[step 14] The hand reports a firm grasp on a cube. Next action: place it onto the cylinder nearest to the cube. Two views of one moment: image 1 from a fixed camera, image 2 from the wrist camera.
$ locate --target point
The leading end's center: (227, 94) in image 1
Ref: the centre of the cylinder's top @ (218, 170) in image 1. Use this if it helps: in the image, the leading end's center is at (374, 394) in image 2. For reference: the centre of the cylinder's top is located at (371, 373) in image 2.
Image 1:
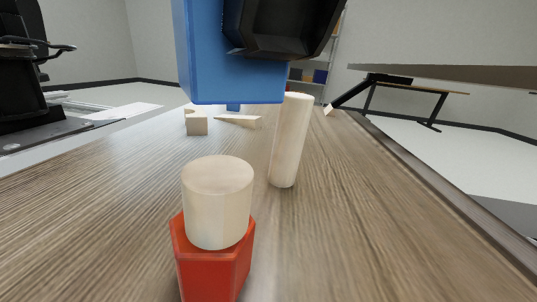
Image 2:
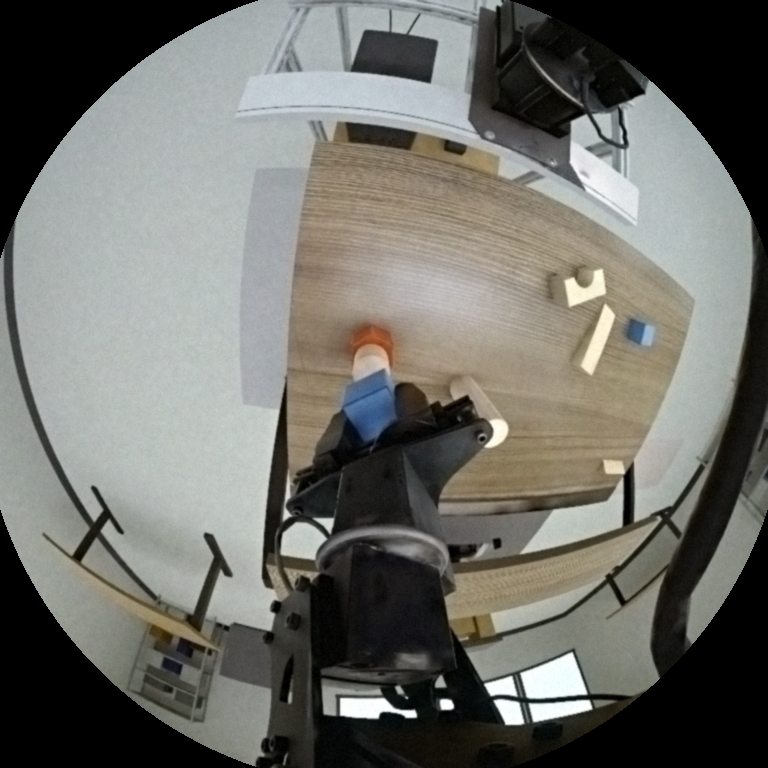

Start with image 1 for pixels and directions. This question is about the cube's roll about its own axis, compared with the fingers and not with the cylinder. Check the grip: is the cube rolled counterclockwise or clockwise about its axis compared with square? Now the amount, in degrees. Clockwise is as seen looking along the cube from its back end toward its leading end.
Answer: Clockwise, 1 degree
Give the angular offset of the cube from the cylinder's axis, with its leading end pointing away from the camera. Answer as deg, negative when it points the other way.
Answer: 0
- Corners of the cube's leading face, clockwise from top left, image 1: (178, 86), (248, 88), (284, 104), (192, 106)
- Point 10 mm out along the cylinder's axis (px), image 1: (218, 148)
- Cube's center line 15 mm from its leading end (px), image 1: (228, 45)
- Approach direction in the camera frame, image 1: [-0.12, 0.89, 0.44]
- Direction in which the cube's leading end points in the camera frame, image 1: [-0.10, 0.89, 0.44]
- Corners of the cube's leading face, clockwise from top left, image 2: (344, 386), (384, 367), (403, 401), (364, 419)
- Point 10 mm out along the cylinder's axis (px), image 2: (371, 378)
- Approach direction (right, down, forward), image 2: [-0.05, -0.41, 0.91]
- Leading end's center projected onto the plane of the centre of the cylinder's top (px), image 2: (373, 376)
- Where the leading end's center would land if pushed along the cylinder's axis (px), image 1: (226, 169)
